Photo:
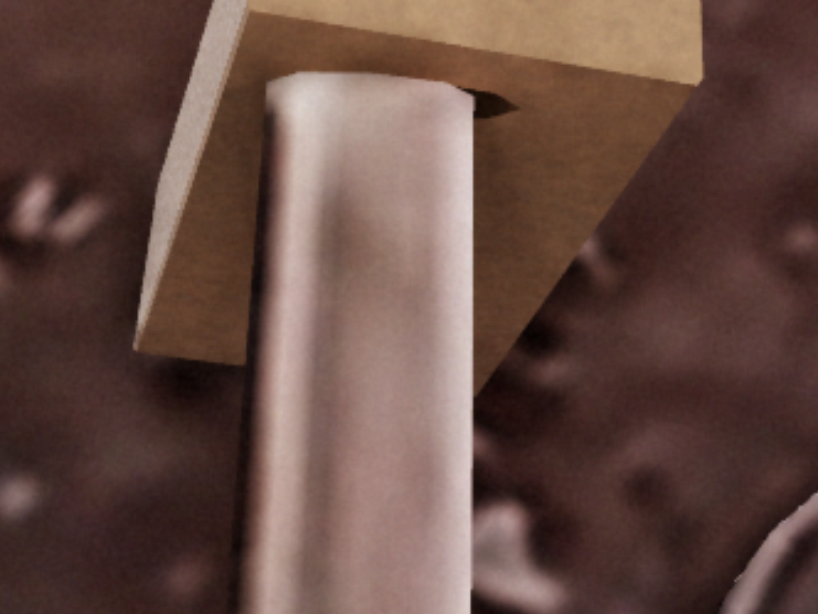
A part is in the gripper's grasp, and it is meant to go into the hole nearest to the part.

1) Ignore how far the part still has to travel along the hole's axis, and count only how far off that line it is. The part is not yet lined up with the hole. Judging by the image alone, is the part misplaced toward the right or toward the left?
Toward the left

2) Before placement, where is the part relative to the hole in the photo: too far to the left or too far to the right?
It's too far to the left.

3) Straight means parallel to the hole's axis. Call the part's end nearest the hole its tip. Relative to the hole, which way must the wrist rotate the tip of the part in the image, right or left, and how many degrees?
Right, 2 degrees

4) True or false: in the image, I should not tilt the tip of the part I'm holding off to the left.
True

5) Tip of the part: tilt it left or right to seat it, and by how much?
Right by 2°

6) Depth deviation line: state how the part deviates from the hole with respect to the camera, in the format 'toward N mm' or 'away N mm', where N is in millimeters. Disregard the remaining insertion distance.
toward 2.1 mm

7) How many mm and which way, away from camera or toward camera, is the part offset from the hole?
2.1 mm toward the camera.
